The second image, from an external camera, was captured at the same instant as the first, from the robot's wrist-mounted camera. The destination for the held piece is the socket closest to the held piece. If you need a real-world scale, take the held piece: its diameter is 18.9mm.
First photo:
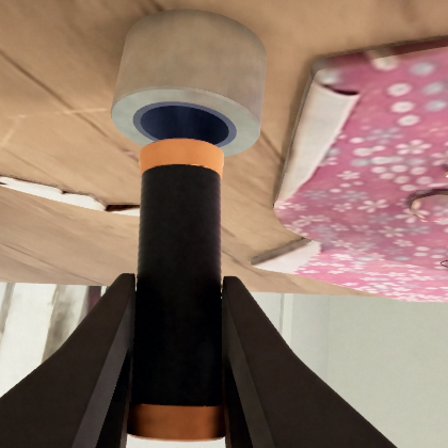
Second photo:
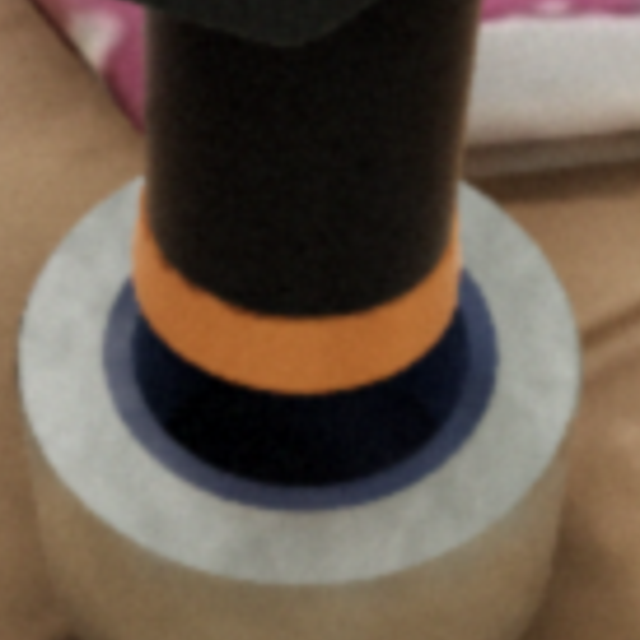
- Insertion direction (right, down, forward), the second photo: [-0.10, 0.54, 0.83]
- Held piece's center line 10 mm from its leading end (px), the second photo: [304, 153]
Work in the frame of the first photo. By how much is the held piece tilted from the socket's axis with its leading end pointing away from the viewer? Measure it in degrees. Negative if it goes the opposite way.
-3
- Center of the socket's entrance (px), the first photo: [184, 127]
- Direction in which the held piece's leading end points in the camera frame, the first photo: [0.02, -0.94, 0.35]
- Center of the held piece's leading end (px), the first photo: [181, 153]
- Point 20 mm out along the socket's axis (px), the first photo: [172, 210]
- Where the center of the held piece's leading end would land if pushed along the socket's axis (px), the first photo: [185, 127]
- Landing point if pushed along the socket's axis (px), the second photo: [297, 345]
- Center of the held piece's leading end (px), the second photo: [296, 279]
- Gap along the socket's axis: 7 mm
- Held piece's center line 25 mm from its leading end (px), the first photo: [179, 265]
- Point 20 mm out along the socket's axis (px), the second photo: [302, 130]
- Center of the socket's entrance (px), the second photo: [302, 347]
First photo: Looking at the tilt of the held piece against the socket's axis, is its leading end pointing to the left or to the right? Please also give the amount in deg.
7° left
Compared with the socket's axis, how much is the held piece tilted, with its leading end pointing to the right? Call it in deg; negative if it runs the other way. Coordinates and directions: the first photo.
-7
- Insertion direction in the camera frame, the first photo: [0.14, -0.91, 0.40]
